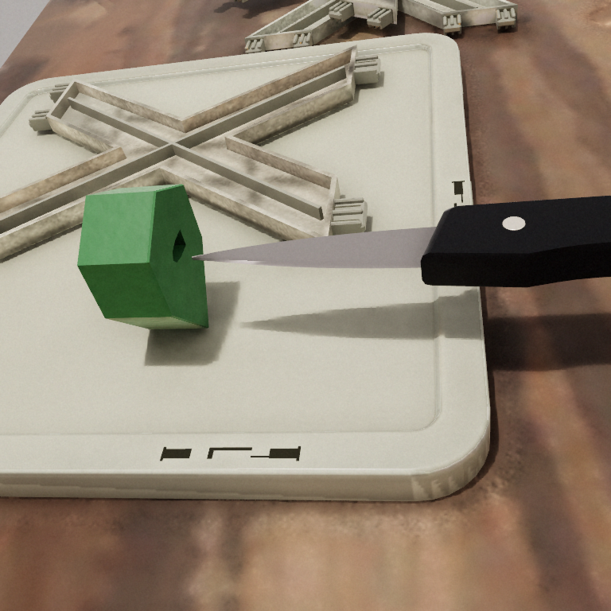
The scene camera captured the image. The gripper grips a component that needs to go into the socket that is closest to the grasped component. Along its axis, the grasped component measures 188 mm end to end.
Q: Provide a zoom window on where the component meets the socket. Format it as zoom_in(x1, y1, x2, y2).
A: zoom_in(150, 160, 320, 330)
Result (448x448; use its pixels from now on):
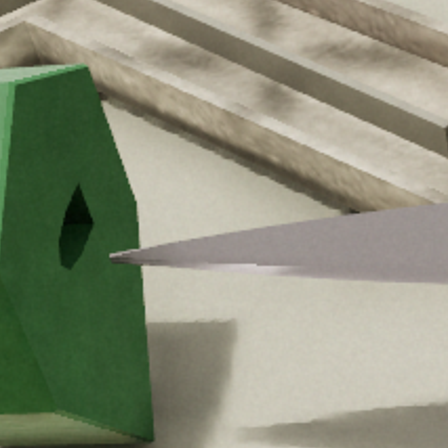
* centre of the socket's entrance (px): (73,233)
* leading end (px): (110,259)
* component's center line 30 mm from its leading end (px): (374,248)
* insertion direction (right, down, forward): [-0.97, 0.02, 0.22]
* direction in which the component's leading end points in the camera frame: [-0.97, 0.02, 0.23]
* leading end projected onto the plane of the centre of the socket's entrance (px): (76,260)
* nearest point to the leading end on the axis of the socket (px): (107,231)

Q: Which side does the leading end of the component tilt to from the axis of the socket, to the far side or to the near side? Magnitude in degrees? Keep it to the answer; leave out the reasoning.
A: 0 deg

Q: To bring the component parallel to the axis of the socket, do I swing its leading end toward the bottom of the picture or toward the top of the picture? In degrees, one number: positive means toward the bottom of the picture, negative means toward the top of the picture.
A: 0
